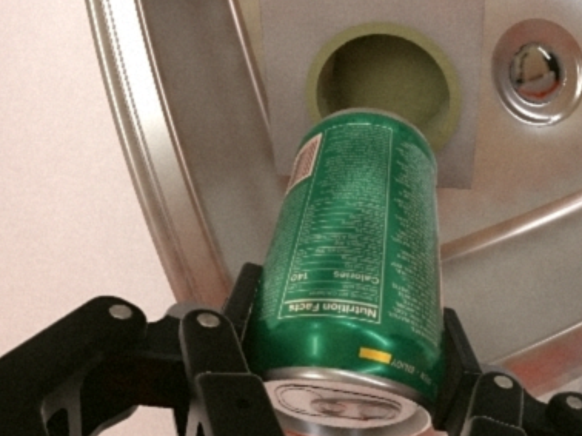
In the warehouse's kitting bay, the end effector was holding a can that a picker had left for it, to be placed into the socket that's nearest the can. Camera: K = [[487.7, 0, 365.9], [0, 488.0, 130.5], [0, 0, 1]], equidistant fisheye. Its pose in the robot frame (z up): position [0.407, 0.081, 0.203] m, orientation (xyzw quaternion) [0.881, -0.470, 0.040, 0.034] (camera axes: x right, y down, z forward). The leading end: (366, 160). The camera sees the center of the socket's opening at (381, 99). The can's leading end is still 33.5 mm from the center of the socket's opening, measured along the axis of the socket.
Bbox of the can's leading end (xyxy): [302, 106, 432, 206]
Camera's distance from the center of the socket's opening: 21.6 cm
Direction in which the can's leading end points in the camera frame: [0.08, -0.60, 0.80]
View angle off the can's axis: 41°
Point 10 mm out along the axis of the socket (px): (378, 108)
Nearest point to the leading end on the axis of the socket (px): (368, 131)
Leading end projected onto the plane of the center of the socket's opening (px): (379, 126)
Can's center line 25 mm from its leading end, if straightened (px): (354, 194)
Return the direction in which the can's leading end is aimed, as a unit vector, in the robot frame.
[0.57, 0.19, -0.80]
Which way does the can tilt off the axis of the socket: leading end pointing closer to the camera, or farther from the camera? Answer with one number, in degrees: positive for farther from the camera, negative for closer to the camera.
-10
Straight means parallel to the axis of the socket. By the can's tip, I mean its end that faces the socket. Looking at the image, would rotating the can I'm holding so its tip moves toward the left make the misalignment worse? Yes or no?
Yes
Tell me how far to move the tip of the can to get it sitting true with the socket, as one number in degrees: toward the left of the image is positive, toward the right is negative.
-9°
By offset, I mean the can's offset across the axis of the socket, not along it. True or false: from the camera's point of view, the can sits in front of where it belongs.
False
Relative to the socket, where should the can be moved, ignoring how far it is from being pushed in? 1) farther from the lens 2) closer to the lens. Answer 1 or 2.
2
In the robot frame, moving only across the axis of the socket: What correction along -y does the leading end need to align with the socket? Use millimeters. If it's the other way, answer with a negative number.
-6.2
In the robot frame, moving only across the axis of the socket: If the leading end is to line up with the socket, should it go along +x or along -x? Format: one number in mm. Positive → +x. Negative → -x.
9.8
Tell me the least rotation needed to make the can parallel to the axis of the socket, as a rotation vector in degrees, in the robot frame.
[-9, 7, -5]
